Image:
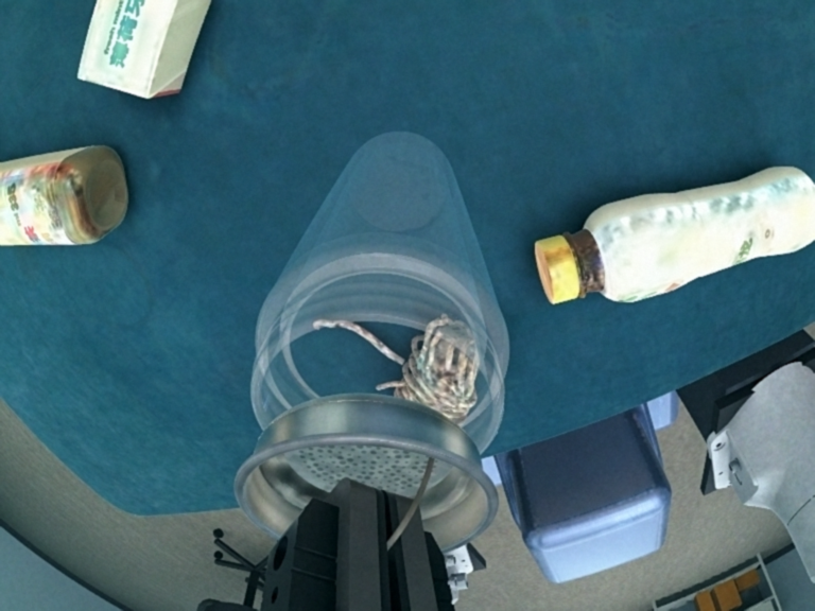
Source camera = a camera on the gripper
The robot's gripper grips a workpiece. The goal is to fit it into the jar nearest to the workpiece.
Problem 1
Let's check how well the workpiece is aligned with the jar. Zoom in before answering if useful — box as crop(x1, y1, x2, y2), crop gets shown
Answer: crop(70, 161, 520, 611)
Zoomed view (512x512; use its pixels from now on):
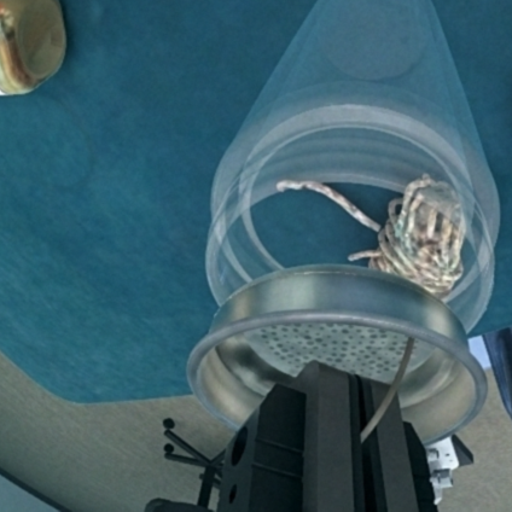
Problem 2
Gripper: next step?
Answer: Shift the workpiece 0.3 cm towards the camera. Then push it straight in.
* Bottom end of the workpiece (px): (339, 336)
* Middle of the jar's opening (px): (346, 294)
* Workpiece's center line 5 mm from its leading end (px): (338, 357)
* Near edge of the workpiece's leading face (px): (347, 257)
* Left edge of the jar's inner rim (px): (215, 278)
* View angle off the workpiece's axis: 54.5°
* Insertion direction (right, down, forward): [0.01, -0.53, 0.85]
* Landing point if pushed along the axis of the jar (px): (342, 304)
